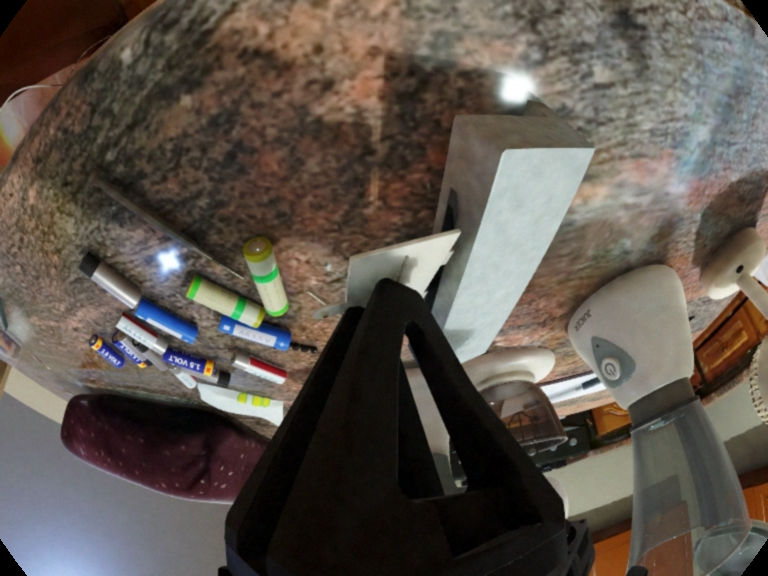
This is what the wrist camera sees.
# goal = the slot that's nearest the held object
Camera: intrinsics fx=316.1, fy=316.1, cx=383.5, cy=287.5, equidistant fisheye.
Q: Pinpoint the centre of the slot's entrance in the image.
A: [436, 275]

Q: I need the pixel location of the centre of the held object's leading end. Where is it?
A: [435, 277]

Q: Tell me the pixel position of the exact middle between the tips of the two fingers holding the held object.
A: [382, 299]

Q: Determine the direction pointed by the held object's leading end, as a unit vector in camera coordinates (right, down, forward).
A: [0.91, -0.28, 0.30]

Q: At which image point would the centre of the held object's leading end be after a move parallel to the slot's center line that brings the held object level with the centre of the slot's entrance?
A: [439, 276]

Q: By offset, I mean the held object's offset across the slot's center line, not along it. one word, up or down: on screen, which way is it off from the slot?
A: down

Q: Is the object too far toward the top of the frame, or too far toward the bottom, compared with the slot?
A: Too far toward the bottom

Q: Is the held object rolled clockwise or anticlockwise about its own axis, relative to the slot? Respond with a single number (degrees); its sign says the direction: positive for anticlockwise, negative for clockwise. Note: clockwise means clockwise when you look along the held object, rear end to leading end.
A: -14.2

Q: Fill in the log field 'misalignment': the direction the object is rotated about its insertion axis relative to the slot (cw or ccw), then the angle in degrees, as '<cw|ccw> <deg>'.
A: cw 14.2

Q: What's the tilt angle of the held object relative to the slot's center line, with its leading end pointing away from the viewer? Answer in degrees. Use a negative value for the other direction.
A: +1.2

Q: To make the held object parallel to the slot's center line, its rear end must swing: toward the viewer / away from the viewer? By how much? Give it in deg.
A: Away, 1.2 degrees

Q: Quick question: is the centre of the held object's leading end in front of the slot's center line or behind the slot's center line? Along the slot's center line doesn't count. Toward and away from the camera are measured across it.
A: In front

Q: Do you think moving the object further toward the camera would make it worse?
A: Yes
